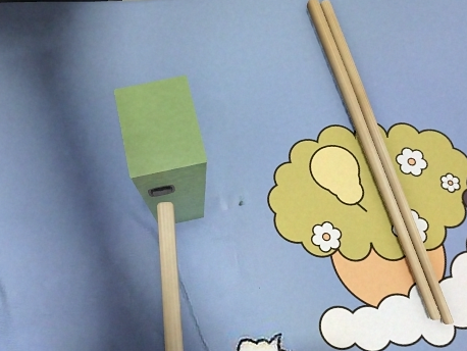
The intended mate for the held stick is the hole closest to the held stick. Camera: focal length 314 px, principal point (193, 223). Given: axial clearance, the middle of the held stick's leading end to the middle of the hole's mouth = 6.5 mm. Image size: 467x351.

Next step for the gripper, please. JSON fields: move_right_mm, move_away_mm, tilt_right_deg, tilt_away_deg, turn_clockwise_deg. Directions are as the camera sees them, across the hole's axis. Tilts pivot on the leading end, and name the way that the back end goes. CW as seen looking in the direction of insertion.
{"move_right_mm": -0.4, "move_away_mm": 3.4, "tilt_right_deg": 8, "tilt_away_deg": -4, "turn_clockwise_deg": 0}
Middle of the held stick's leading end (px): (165, 203)
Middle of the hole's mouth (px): (161, 190)
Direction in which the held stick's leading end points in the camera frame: [-0.07, -0.99, 0.16]
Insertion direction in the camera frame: [-0.21, -0.95, 0.22]
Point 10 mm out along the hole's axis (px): (166, 214)
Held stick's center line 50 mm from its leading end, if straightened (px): (192, 337)
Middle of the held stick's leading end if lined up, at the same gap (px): (164, 206)
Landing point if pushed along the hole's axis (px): (162, 187)
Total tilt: 9°
